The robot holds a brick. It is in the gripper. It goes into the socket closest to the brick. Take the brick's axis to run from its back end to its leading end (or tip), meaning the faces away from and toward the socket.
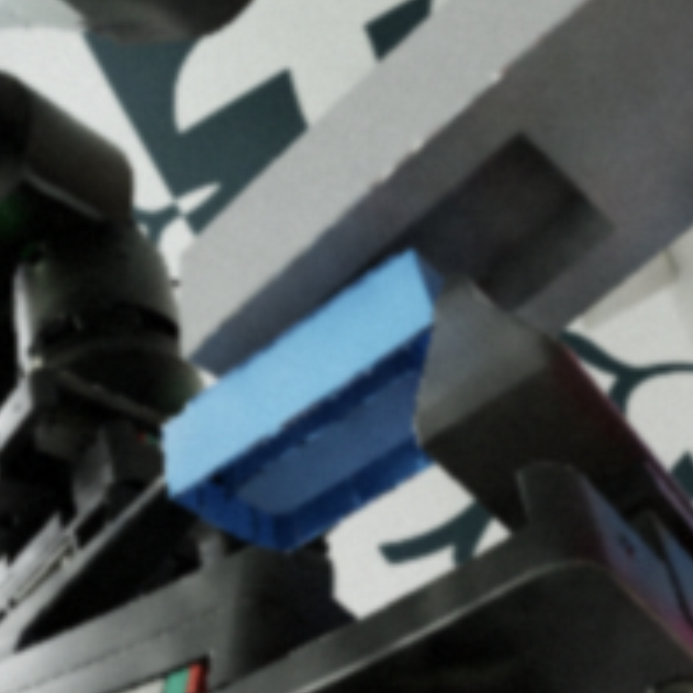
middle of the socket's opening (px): (443, 288)
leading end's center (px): (326, 364)
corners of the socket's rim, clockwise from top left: (267, 348), (519, 129), (618, 228), (381, 416)
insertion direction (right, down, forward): [-0.20, -0.61, 0.77]
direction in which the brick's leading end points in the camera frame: [-0.21, -0.61, 0.76]
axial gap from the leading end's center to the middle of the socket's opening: 0.7 mm
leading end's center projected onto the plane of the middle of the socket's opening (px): (325, 361)
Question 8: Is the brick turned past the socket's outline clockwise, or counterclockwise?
clockwise
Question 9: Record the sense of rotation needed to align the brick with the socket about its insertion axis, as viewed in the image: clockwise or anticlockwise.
anticlockwise
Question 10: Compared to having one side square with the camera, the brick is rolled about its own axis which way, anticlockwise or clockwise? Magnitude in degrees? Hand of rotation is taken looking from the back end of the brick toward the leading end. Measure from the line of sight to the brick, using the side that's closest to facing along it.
anticlockwise, 31°
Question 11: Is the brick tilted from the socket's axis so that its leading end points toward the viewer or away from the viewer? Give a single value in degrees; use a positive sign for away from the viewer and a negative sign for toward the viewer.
-1
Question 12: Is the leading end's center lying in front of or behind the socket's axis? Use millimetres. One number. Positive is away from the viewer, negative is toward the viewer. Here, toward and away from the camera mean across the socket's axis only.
10.8
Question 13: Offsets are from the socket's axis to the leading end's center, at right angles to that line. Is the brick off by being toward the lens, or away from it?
Away from the lens, 10.8 mm.
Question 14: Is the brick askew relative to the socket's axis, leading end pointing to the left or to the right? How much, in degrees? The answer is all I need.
left, 1°
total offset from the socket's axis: 28.8 mm
